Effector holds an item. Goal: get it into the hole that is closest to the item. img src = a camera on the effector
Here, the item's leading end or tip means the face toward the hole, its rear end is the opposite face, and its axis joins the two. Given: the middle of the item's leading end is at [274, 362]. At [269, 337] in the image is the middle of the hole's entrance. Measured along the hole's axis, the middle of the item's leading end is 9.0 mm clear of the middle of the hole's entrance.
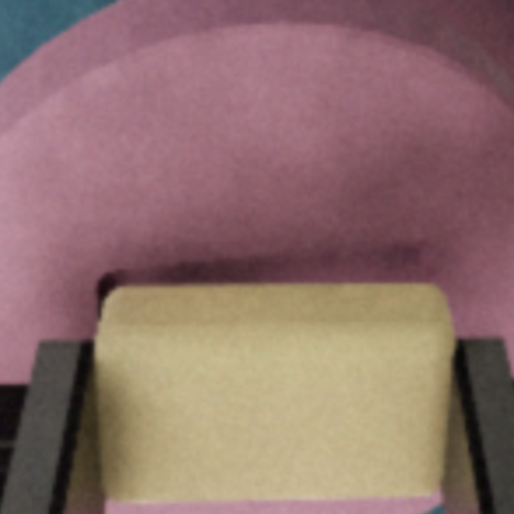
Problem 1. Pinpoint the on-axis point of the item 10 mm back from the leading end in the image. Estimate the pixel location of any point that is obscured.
[274, 401]
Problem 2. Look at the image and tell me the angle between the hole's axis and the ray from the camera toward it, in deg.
39
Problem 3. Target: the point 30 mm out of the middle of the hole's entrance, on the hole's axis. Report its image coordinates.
[304, 490]
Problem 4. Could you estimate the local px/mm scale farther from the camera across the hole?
5.7
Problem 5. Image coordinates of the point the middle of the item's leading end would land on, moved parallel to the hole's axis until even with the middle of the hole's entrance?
[264, 320]
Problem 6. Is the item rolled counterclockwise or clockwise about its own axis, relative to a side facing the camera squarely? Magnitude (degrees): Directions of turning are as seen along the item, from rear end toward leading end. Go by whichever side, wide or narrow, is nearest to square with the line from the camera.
1 degree counterclockwise
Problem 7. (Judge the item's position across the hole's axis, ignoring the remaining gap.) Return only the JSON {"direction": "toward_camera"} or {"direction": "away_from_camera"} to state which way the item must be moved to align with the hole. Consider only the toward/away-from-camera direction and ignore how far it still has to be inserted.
{"direction": "away_from_camera"}
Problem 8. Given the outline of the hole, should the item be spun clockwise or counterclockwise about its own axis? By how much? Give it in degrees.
1 degree counterclockwise
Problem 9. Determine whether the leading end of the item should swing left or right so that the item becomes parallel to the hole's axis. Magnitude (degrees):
6 degrees left
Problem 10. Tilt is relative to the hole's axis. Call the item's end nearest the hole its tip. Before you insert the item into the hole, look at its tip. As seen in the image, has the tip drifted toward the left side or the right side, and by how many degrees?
The right side, 6 degrees
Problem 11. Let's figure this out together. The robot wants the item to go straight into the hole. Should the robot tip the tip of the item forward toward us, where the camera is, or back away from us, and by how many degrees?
Forward toward us, 12 degrees.
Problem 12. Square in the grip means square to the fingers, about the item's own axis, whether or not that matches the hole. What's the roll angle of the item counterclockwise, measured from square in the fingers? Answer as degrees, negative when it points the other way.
0
